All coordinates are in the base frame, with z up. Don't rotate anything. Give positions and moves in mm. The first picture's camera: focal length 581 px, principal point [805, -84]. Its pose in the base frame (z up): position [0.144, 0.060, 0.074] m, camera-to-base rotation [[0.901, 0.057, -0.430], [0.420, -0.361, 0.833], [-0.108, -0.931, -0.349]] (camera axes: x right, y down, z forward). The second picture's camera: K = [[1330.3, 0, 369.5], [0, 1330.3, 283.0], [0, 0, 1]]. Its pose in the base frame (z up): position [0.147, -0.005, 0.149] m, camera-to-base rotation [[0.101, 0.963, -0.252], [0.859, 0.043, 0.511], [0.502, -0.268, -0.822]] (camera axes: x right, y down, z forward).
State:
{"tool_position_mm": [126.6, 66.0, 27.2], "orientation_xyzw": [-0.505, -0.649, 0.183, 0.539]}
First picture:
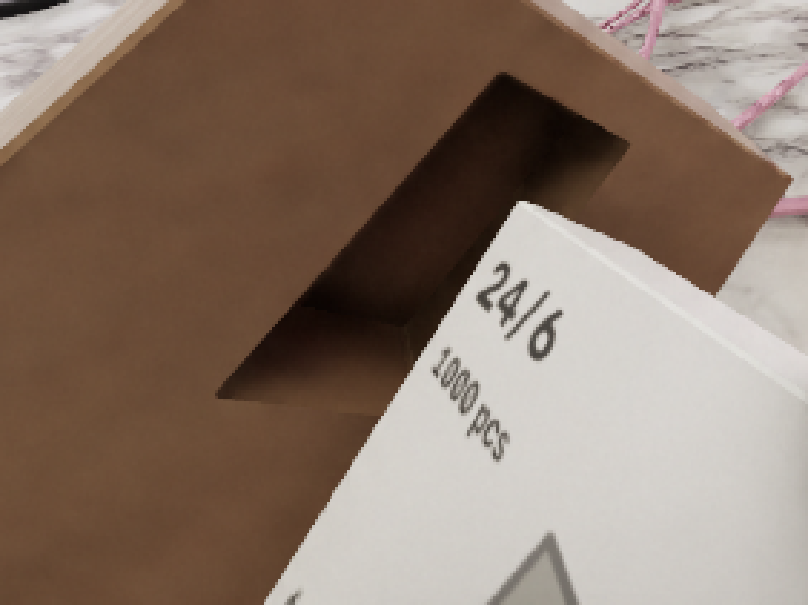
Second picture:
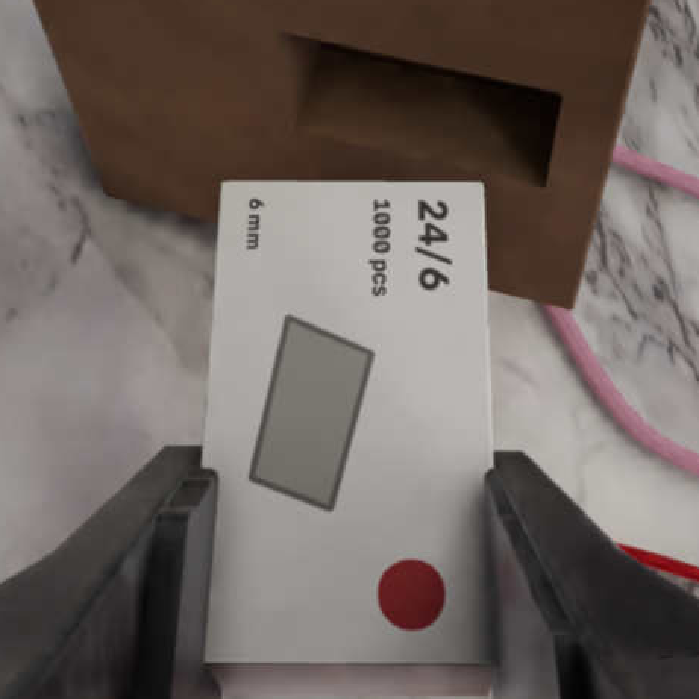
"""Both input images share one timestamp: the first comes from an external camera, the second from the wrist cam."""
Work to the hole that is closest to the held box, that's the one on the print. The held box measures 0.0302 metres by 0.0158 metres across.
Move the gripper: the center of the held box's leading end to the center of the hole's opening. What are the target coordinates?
[113.8, 74.4, 30.9]
